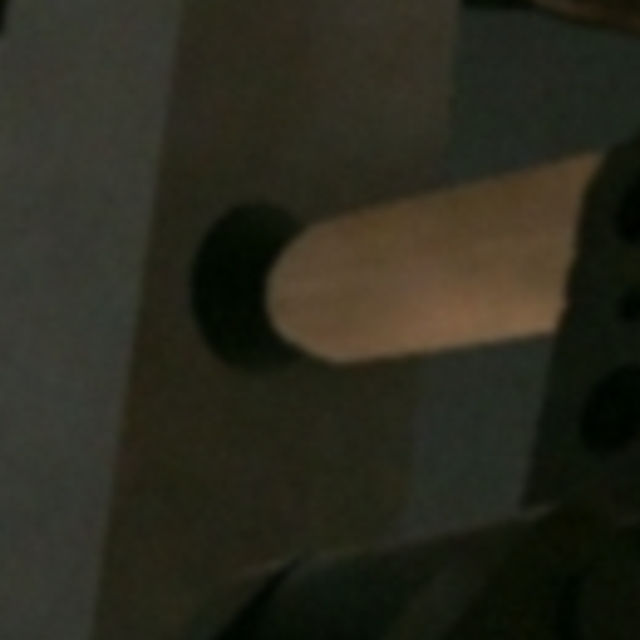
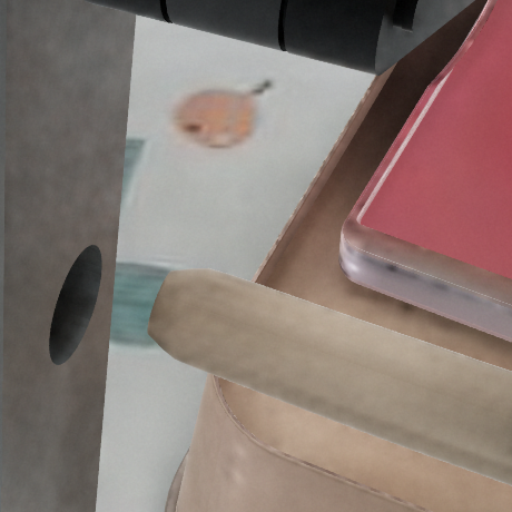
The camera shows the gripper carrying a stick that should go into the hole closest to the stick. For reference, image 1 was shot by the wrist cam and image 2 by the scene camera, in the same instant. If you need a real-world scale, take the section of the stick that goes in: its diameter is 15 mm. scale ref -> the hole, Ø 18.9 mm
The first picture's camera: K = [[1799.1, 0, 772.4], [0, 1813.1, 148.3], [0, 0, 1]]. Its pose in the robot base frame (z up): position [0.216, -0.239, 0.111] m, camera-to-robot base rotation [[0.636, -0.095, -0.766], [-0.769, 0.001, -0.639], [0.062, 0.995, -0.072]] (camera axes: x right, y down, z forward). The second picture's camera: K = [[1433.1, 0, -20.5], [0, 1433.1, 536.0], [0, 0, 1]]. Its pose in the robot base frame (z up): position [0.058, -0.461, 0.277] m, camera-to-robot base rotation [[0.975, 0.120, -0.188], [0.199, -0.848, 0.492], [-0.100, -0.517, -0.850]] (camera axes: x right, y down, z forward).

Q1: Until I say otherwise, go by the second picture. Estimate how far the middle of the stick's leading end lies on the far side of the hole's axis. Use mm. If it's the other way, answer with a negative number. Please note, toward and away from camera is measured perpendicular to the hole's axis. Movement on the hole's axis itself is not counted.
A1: 1.6
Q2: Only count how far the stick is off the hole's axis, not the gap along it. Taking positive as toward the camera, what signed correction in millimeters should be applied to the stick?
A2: +1.6 mm
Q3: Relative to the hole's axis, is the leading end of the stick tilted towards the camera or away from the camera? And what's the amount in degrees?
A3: 5 degrees towards
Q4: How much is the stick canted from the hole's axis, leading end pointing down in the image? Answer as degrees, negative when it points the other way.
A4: -2
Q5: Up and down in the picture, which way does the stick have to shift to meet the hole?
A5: Down
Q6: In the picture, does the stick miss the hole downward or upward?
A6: It misses upward in the picture.
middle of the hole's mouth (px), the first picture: (262, 289)
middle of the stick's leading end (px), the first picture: (305, 297)
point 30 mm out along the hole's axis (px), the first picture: (459, 274)
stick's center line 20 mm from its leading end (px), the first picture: (438, 271)
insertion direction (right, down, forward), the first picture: [-0.82, 0.09, 0.57]
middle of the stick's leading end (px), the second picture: (160, 302)
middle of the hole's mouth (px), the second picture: (76, 305)
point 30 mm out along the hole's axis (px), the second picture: (263, 365)
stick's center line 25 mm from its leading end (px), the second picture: (319, 359)
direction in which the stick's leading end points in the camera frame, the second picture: [-0.90, -0.37, 0.23]
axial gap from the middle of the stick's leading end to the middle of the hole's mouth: 12.0 mm
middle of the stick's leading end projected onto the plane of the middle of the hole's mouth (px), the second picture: (87, 280)
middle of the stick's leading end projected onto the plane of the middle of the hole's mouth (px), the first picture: (231, 302)
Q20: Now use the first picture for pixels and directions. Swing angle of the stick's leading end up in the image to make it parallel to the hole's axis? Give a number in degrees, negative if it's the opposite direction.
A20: 5
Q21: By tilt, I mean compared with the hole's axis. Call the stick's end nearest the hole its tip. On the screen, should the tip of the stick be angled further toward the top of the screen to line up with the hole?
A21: Yes
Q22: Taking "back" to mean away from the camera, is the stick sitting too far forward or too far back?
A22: too far forward
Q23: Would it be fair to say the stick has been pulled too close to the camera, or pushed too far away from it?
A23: pulled
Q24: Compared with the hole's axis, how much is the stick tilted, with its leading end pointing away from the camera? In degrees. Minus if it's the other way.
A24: 1
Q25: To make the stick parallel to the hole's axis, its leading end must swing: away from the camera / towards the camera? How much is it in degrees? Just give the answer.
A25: 1 degree towards
